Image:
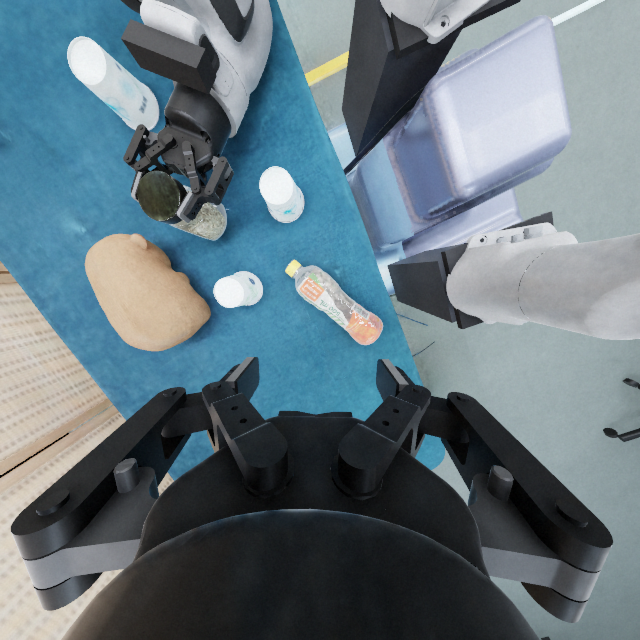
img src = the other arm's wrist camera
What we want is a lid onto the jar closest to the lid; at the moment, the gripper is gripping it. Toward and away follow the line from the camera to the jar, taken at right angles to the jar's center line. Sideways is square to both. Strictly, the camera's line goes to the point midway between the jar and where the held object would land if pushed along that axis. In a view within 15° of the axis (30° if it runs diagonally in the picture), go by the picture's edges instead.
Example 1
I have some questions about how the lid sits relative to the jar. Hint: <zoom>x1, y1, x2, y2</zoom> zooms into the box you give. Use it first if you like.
<zoom>130, 140, 230, 240</zoom>
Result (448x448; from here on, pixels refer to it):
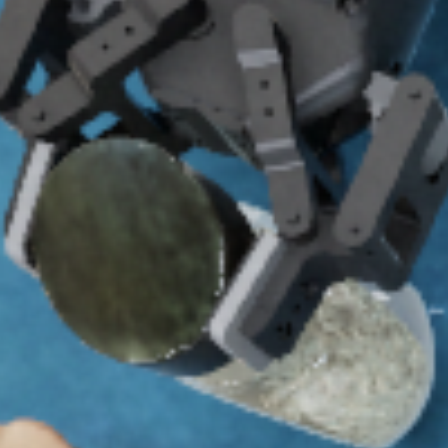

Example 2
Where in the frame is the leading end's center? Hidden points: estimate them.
(173, 273)

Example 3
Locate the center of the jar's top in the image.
(204, 296)

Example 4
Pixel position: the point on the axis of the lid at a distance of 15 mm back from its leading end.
(134, 255)

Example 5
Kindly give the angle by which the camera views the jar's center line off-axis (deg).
35°

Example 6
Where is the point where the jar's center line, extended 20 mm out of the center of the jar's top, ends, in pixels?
(161, 277)

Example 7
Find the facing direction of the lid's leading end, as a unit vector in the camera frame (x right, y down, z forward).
[0.09, -0.19, 0.98]

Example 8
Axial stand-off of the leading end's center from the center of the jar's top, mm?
9 mm

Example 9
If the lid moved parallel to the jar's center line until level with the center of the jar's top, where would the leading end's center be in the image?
(192, 282)

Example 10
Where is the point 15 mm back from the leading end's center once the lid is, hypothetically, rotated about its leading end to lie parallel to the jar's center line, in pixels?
(138, 257)

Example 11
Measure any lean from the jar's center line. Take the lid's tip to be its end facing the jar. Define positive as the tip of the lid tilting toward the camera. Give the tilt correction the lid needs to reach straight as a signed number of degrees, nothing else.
-5

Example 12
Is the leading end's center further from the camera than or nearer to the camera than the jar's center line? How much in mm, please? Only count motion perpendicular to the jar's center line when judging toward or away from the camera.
further, 5 mm

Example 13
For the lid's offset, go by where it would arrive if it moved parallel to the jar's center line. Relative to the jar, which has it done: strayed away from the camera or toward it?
away
